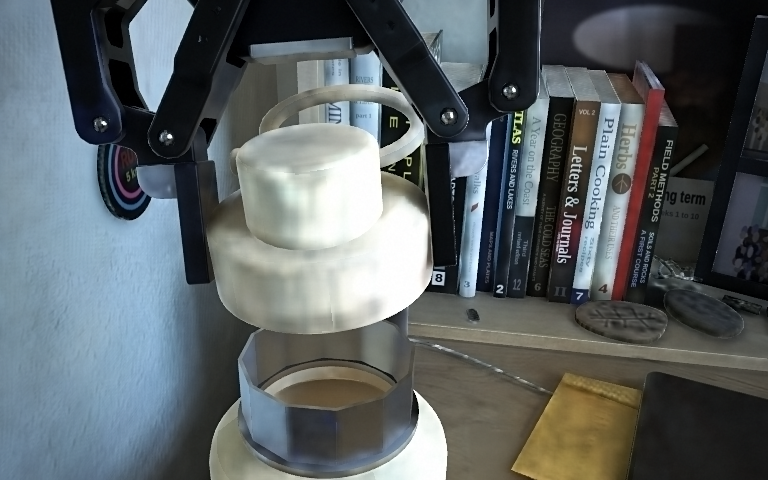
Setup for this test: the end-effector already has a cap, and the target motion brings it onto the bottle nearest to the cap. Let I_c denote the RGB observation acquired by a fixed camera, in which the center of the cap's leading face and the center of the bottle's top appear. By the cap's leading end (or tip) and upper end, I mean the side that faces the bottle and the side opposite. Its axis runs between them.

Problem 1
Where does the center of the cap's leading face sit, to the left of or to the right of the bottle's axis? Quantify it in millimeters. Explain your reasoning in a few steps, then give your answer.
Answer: Leading end at [326, 273], bottle at [328, 353]
Gap along the axis ≈ 36.1 mm
Pushed straight on, it lands at [328, 363]
Its miss has a component of 1.0 px to the left
Scale that way ≈ 2.82 px/mm
Offset = 1.0 / 2.82 = 0.4 mm
So: left, 0.4 mm
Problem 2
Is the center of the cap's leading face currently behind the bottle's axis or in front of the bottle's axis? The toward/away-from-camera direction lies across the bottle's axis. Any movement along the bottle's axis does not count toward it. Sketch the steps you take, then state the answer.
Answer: Leading end at [326, 273], bottle at [328, 353]
Gap along the axis ≈ 36.1 mm
Pushed straight on, it lands at [328, 363]
Its miss has a component of 9.6 px toward the viewer
Scale that way ≈ 1.65 px/mm
Offset = 9.6 / 1.65 = 5.8 mm
So: in front
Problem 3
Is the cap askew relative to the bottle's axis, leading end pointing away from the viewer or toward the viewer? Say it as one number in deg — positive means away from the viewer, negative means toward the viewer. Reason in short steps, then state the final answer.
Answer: If it were straight, the cap would be seen about 61° from end-on
It's seen about 60° from end-on
Its upper end leans 61 - 60 = 1° toward the viewer, so its leading end points away from the viewer
So: 1
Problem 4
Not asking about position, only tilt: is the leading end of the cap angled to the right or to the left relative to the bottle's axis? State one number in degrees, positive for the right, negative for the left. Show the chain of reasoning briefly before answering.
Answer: Leading end at [326, 273]
30 mm back along its center line: [316, 189]
If it were straight, that would be at [324, 188]
The difference has a component of 7.8 px to the left
At about 3.24 px/mm, that's 7.8 / 3.24 = 2.4 mm
Its upper end leans asin(2.4 / 30) = 5° that way, so its leading end points to the right
So: 5
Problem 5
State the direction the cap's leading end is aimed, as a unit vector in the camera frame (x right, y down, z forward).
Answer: [0.06, 0.88, 0.47]
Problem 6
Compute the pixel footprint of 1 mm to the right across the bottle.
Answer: 2.8
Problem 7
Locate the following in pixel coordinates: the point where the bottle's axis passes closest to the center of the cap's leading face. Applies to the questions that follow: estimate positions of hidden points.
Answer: [327, 264]
